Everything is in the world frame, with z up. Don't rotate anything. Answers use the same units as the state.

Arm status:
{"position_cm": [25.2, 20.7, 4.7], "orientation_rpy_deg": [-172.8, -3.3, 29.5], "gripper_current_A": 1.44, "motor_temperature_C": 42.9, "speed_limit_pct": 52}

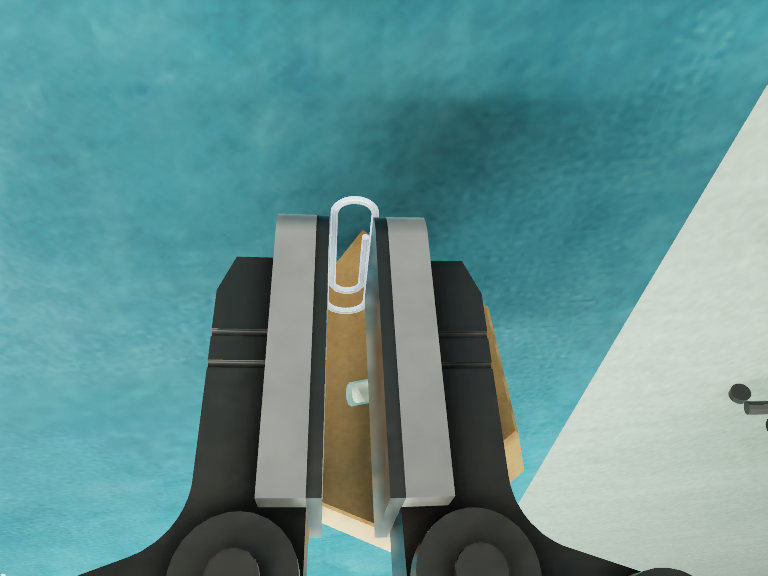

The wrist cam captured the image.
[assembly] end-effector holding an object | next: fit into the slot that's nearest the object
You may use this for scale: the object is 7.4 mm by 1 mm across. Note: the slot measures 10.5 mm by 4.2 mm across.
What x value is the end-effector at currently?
25.2
